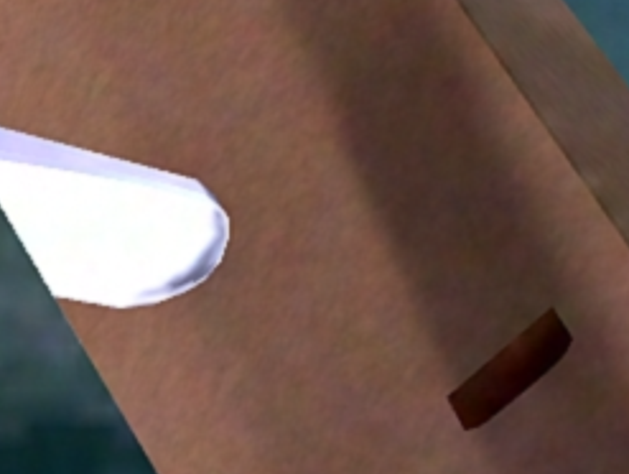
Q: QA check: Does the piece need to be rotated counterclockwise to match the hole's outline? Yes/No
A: No

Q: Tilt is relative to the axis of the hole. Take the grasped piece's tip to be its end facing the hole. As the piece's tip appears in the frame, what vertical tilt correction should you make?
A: Tip tilted down

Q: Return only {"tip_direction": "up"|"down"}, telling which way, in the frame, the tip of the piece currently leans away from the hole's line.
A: {"tip_direction": "up"}

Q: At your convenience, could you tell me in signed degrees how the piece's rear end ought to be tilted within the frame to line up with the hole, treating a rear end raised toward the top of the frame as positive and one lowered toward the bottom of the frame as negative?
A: +8°

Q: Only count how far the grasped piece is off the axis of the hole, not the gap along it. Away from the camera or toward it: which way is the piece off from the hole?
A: away
